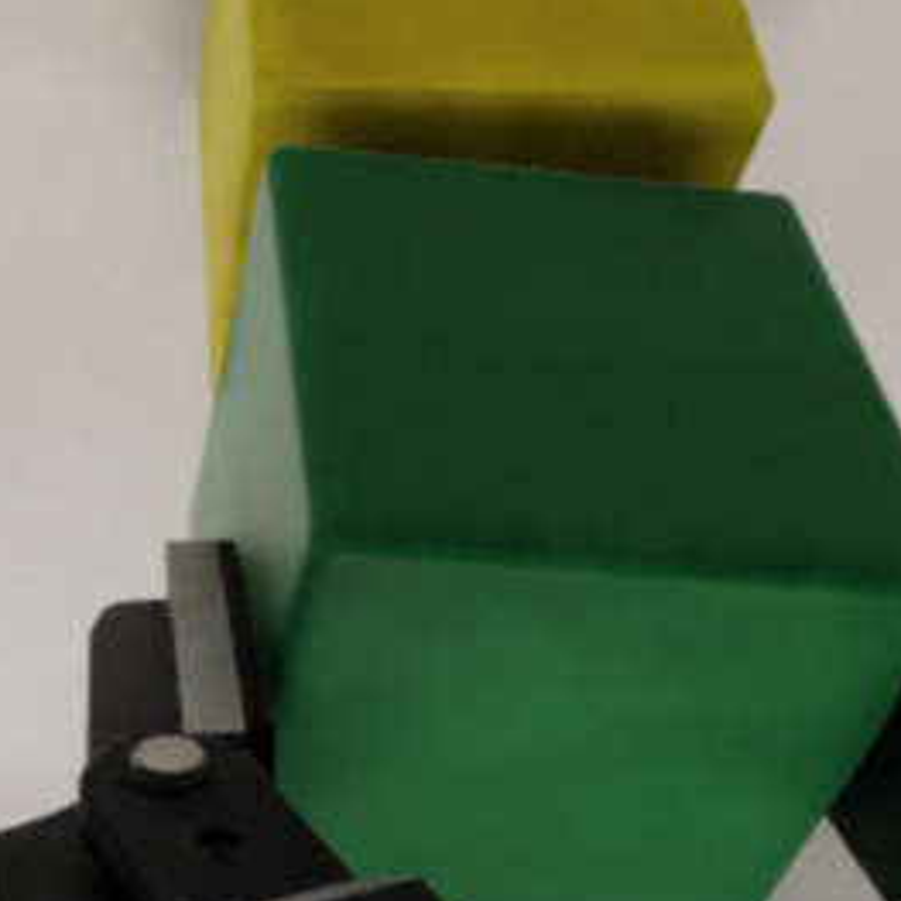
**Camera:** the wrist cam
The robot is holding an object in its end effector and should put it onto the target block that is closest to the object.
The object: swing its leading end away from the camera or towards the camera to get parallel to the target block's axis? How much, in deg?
towards, 10°

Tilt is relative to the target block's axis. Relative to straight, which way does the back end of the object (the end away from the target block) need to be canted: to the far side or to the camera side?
Far side

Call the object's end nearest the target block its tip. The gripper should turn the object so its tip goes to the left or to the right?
So the tip goes to the right.

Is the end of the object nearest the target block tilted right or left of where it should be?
left

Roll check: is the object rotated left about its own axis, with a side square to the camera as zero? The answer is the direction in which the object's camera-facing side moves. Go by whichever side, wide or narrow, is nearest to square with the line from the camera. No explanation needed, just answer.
no

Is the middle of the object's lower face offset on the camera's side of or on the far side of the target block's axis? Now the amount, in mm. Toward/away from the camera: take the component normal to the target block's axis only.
far side, 3.1 mm

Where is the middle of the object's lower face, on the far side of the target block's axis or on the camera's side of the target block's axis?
far side

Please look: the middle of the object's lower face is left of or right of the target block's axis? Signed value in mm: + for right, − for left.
-1.6

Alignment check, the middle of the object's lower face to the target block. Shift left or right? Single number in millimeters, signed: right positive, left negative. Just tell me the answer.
1.6

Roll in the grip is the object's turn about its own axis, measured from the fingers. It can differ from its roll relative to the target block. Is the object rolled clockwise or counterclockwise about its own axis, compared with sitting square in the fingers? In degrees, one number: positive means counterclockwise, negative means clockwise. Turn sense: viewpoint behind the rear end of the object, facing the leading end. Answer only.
-9

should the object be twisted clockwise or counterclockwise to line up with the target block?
counterclockwise

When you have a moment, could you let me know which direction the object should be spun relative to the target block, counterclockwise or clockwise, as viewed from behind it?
Counterclockwise
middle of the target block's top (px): (468, 271)
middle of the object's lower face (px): (466, 364)
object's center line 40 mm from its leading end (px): (538, 676)
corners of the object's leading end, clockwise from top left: (267, 133), (795, 187), (626, 549), (186, 514)
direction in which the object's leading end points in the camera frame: [-0.02, -0.68, 0.73]
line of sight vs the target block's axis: 50°
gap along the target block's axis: 9.4 mm
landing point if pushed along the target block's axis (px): (455, 293)
